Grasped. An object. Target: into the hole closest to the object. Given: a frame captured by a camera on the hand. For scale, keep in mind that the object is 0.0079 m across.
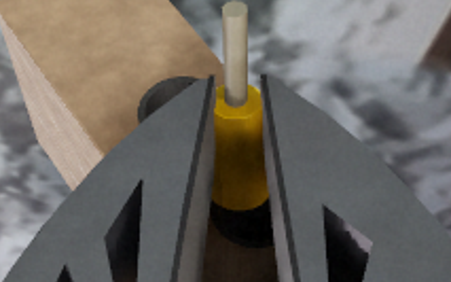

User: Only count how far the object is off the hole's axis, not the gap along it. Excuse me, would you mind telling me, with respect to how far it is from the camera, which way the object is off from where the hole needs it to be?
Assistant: Too far from the camera
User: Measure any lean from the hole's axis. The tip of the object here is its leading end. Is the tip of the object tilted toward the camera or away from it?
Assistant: toward
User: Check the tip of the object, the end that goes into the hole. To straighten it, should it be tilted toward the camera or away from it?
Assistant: Away from it
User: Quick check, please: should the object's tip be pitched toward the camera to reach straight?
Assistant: No
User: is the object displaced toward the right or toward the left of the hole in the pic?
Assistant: toward the left
